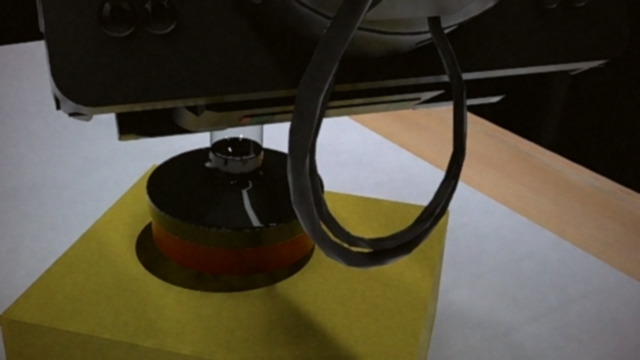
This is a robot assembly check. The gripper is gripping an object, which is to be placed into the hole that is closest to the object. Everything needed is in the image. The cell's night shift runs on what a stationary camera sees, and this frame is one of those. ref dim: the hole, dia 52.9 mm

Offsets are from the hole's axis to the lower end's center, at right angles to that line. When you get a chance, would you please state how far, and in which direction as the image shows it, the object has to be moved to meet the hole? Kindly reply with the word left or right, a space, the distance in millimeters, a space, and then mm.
left 2.9 mm
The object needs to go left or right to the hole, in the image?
Left
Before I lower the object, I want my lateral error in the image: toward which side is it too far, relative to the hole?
The right.
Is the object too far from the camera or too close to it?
Too far from the camera, by 5.8 mm.
